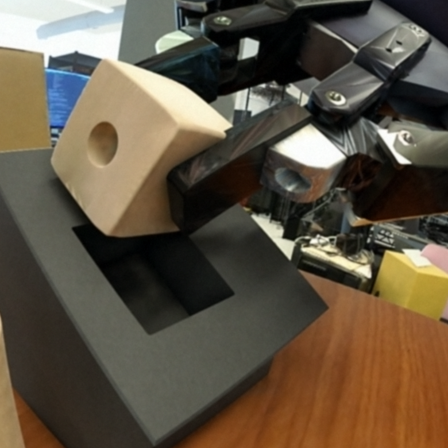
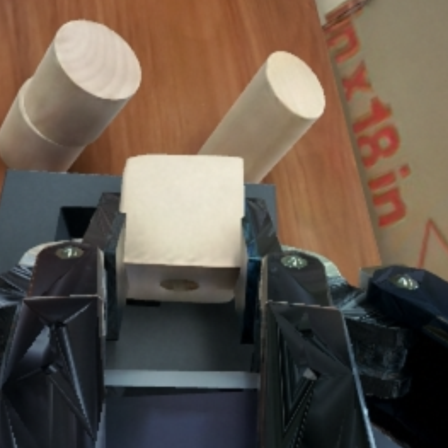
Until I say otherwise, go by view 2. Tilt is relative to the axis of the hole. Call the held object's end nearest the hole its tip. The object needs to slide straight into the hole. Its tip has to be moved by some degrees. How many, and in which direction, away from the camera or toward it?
7 degrees, toward the camera.

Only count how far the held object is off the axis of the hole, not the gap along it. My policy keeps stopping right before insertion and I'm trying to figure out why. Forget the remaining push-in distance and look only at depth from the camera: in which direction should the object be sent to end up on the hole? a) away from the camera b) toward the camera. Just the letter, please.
a

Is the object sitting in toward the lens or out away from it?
in

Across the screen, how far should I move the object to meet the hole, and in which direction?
20.2 mm to the left
